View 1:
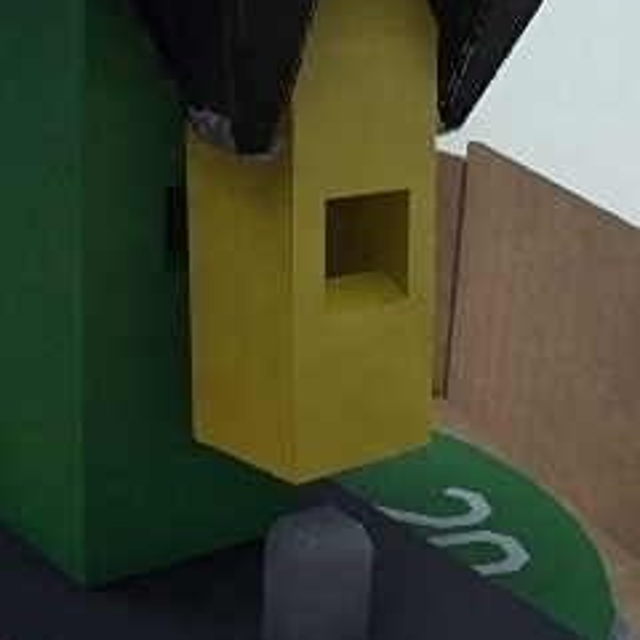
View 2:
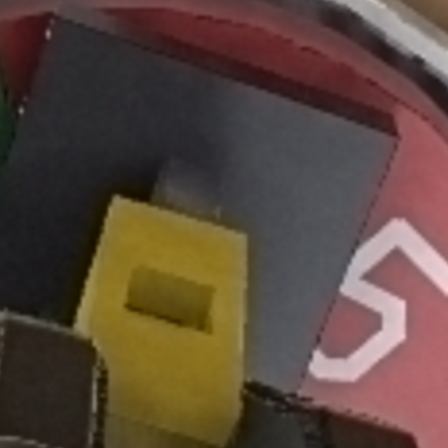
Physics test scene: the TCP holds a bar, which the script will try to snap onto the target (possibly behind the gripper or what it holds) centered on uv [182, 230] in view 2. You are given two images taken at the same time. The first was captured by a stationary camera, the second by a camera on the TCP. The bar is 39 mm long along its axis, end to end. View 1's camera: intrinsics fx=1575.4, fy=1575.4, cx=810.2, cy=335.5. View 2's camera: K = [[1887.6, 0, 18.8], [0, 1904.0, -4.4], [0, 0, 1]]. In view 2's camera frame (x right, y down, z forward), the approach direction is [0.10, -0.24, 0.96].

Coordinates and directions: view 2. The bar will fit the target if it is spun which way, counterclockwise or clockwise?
clockwise
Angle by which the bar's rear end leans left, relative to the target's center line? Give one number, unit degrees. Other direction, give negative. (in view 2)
1
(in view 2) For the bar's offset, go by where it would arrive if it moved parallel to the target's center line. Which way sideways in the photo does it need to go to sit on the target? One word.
right
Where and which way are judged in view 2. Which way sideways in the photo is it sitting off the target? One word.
left
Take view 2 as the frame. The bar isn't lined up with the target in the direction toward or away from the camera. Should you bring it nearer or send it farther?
Nearer
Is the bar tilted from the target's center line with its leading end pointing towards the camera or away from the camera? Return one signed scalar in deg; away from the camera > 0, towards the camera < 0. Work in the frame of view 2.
-4
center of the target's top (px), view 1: (320, 520)
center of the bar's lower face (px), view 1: (313, 443)
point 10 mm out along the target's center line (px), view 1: (325, 411)
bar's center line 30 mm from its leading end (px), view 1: (312, 90)
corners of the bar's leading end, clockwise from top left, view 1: (191, 439), (330, 404), (432, 446), (294, 487)
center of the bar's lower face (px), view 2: (161, 273)
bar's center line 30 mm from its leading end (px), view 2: (141, 429)
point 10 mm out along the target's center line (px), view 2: (180, 266)
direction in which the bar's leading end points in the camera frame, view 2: [0.13, -0.31, 0.94]
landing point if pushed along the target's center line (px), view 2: (162, 252)
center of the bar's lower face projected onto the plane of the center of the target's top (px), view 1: (311, 503)
